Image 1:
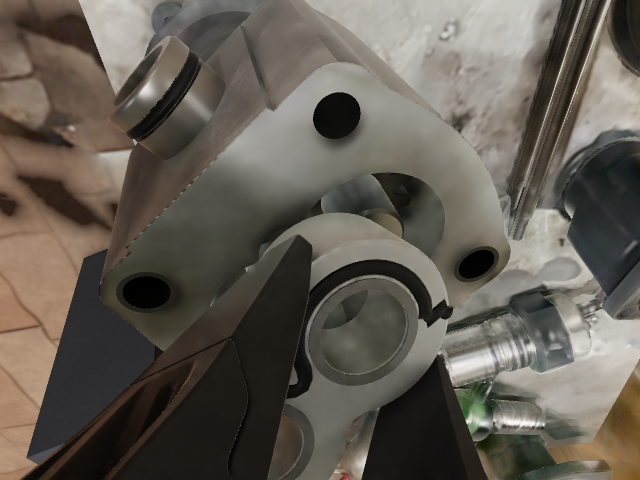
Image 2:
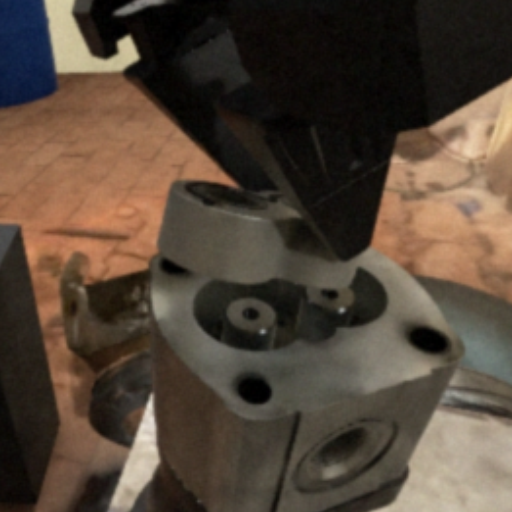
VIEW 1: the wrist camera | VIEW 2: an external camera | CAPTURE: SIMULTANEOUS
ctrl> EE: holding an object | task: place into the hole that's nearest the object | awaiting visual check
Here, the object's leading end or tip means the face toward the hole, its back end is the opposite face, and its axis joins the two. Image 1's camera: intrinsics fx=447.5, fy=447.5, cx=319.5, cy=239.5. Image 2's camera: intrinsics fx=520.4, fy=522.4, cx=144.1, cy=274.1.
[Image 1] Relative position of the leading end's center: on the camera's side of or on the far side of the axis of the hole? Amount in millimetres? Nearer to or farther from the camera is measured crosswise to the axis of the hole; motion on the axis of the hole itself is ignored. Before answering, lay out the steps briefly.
Image 1: leading end at (285, 340), hole at (325, 277)
Image 2: leading end at (255, 262), hole at (290, 298)
Let g be the gap along the axis, d the offset away from image 1's camera, and s the offset to the right in image 1
s ≈ -14.4 mm
In image 1 it looks 11.8 mm out along the axis: 0.71 g + 0.7 d + 0.06 s = 11.8
In image 2 it looks 10.5 mm out along the axis: 0.77 g - 0.64 d + 0.06 s = 10.5
Solving: g = 16.2 mm, d = 1.7 mm
Answer: far side, 1.7 mm
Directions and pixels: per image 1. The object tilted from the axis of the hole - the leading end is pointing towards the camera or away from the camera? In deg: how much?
away, 19 deg
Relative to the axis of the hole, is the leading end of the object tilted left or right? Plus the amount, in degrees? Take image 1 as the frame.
left, 9 deg
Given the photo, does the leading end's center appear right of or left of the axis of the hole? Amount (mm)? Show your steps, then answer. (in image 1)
Leading end at (285, 340), hole at (325, 277)
Gap along the axis ≈ 16.2 mm
Pushed straight in, it lands at (276, 295)
Its miss has a component of 51.6 px left
Scale that way ≈ 3.57 px/mm
Offset = 51.6 / 3.57 = 14.5 mm
Answer: left, 14.5 mm
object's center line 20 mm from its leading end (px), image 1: (308, 386)
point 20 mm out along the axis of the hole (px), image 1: (343, 332)
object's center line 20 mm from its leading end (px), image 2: (272, 208)
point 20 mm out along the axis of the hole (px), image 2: (298, 255)
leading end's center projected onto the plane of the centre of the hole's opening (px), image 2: (250, 296)
